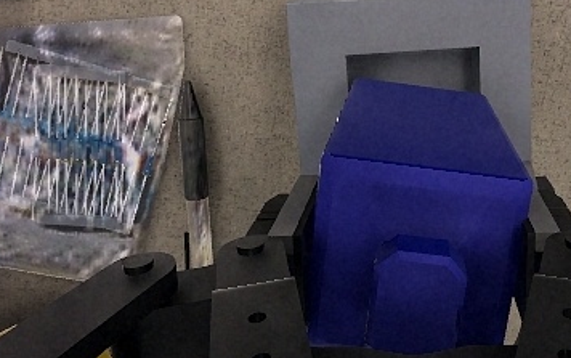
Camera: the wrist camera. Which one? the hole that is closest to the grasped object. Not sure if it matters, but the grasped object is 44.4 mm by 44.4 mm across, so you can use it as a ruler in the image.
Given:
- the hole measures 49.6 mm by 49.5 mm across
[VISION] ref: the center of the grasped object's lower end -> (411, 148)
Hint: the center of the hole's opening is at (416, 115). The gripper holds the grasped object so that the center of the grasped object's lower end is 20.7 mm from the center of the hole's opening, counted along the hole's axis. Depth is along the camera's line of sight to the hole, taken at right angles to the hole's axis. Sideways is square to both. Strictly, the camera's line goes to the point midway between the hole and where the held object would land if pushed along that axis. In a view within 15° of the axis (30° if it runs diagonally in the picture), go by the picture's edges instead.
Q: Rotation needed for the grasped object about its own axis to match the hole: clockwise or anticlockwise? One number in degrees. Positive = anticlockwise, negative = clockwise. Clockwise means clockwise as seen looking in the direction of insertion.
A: 11
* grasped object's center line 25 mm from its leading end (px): (412, 175)
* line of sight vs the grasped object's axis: 18°
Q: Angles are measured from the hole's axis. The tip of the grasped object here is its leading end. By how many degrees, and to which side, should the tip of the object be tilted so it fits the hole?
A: 6° to the left
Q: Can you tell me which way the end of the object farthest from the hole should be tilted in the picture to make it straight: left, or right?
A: Right
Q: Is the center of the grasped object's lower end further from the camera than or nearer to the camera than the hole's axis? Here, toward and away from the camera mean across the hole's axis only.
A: further
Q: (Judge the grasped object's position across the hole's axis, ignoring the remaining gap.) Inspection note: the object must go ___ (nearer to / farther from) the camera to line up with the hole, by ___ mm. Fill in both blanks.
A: Nearer to, 3.8 mm
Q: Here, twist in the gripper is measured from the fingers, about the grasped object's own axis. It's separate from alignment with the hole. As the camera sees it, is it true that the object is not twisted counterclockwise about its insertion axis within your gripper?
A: Yes
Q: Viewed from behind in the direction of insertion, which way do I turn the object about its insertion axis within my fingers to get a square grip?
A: Anticlockwise
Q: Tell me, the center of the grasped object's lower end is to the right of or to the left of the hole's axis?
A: left
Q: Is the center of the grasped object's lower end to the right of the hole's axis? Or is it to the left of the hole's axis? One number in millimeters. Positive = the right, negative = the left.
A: -5.9
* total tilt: 6°
